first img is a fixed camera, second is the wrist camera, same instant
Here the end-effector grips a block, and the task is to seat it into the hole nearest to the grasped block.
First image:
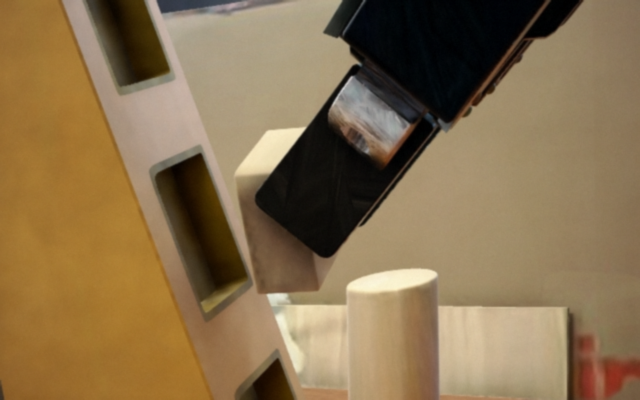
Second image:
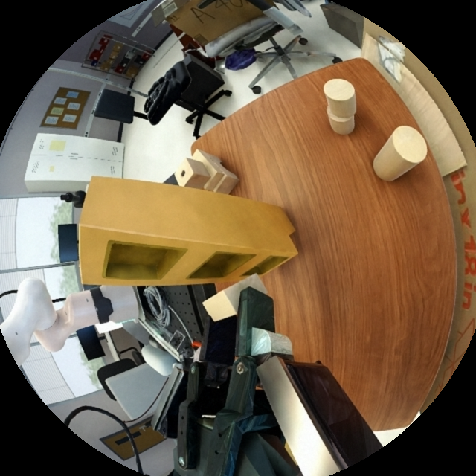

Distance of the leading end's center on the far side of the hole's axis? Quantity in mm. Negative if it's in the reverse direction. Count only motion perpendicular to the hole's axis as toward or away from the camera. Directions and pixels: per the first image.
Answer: -0.2
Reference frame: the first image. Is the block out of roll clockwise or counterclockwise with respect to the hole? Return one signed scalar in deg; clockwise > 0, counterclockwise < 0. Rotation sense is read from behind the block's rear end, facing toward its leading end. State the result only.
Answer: -11
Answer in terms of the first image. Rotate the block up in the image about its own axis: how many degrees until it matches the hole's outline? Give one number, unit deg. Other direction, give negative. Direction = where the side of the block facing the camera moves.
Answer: +11
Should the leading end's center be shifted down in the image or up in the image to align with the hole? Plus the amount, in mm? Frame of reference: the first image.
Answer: Up, 0.2 mm
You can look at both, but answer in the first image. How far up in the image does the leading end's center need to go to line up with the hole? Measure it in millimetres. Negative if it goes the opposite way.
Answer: +0.2
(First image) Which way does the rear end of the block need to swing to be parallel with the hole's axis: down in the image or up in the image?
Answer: Up
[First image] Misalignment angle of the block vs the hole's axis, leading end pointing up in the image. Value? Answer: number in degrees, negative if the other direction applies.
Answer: +13
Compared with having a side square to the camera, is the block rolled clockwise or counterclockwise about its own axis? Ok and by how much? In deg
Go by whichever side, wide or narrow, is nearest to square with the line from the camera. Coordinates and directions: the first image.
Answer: Counterclockwise, 20 deg
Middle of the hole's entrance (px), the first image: (203,229)
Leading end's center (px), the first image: (261,210)
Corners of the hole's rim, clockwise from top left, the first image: (152,174), (201,152), (249,279), (205,314)
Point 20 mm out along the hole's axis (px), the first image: (280,203)
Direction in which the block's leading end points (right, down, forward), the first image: [-0.96, 0.08, 0.26]
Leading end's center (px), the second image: (228,288)
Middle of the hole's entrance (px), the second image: (220,267)
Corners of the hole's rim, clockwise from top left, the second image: (187,278), (216,253), (254,255), (223,276)
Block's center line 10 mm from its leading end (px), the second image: (236,302)
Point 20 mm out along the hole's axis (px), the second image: (230,295)
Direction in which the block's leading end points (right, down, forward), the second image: [-0.49, -0.83, 0.26]
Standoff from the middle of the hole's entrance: 15.0 mm
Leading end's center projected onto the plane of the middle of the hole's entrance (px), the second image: (220,267)
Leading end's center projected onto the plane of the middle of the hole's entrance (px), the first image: (203,230)
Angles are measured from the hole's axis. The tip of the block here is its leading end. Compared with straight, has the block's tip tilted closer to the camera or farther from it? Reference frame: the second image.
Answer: Closer to the camera.
